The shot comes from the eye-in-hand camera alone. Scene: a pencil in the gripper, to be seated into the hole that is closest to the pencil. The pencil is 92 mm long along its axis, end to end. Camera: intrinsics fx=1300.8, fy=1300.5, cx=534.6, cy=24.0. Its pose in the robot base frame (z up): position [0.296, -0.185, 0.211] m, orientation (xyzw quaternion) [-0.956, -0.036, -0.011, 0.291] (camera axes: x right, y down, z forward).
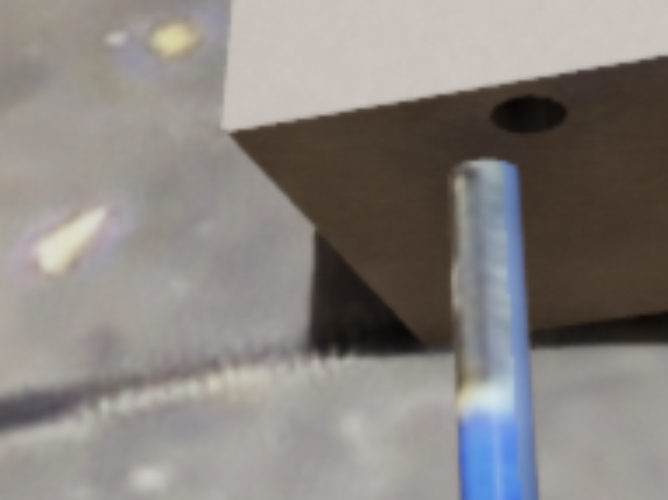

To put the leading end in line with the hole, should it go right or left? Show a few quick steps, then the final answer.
Leading end at (483, 174), hole at (528, 115)
Gap along the axis ≈ 5.2 mm
Pushed straight in, it lands at (482, 136)
Its miss has a component of 47.4 px left
Scale that way ≈ 8.32 px/mm
Offset = 47.4 / 8.32 = 5.7 mm
=> right
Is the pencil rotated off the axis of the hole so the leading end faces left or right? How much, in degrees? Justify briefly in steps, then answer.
Leading end at (483, 174)
30 mm back along its center line: (496, 429)
If it were straight, that would be at (493, 425)
The difference has a component of 2.3 px right
At about 9.33 px/mm, that's 2.3 / 9.33 = 0.2 mm
Its back end leans asin(0.2 / 30) = 0° that way
=> 0 degrees
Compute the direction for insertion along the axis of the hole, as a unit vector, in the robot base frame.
[-0.12, 0.99, 0.00]
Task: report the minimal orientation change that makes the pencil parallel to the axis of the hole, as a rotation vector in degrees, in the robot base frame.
[-3, 0, -1]
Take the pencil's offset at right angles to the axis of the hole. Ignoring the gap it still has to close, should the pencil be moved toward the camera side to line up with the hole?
Yes
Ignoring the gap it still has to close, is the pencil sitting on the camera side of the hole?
No
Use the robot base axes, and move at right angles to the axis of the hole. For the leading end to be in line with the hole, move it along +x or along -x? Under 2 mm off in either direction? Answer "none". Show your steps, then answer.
Move right ≈ 5.7 mm, along [0.99, 0.12, 0.05]
Move to the far side ≈ -4.6 mm, along [0.05, 0.01, -1.00]
x: 5.7 × 0.99 + -4.6 × 0.05 = 5.4 mm
=> +x
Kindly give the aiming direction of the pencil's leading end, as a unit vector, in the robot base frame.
[-0.13, 0.99, 0.05]
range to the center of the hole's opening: 15.5 cm
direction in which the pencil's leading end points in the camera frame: [-0.06, -0.86, 0.51]
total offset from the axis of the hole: 7.3 mm
